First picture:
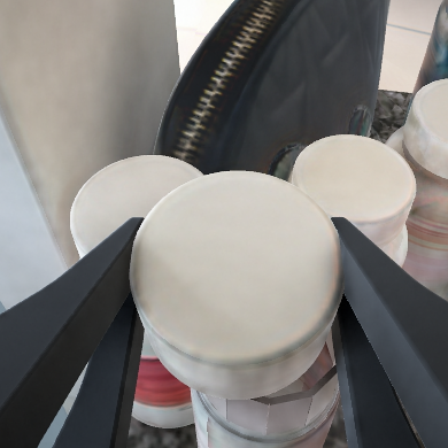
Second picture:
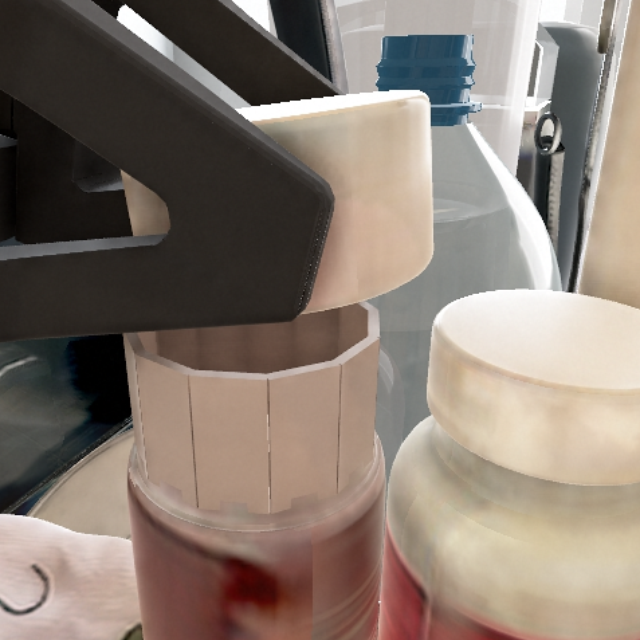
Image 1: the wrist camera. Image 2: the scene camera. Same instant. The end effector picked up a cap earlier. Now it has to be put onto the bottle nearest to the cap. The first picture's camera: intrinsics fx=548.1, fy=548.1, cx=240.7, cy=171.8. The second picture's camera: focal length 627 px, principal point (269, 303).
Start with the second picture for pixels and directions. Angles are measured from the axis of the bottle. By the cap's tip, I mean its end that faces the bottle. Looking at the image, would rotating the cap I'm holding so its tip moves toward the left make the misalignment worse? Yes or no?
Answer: No
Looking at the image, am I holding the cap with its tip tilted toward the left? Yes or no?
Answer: No
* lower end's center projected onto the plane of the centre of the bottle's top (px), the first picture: (237, 314)
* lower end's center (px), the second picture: (287, 270)
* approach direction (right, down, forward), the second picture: [0.01, 0.93, 0.38]
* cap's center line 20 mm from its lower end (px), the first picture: (237, 260)
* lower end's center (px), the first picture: (237, 303)
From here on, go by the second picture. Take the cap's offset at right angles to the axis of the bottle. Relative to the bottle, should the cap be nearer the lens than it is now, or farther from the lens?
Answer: Nearer
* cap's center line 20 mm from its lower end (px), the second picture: (270, 122)
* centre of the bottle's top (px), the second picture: (252, 317)
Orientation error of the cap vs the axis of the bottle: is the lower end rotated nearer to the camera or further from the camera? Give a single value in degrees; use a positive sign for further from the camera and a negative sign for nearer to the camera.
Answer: -3
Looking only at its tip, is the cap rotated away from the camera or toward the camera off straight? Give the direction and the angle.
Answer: Toward the camera, 3°
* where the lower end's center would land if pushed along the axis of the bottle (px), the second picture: (287, 300)
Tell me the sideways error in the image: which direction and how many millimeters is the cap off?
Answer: Right, 5 mm
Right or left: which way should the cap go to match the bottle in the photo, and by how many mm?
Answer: Left, 5 mm
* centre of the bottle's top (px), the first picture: (271, 324)
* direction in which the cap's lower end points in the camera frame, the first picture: [0.00, 0.59, 0.81]
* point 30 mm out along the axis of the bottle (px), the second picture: (245, 80)
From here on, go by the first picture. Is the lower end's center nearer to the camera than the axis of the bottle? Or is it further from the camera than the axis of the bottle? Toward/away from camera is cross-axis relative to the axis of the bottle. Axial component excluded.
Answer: further
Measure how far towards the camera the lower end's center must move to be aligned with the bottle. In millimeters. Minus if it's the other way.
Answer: 2
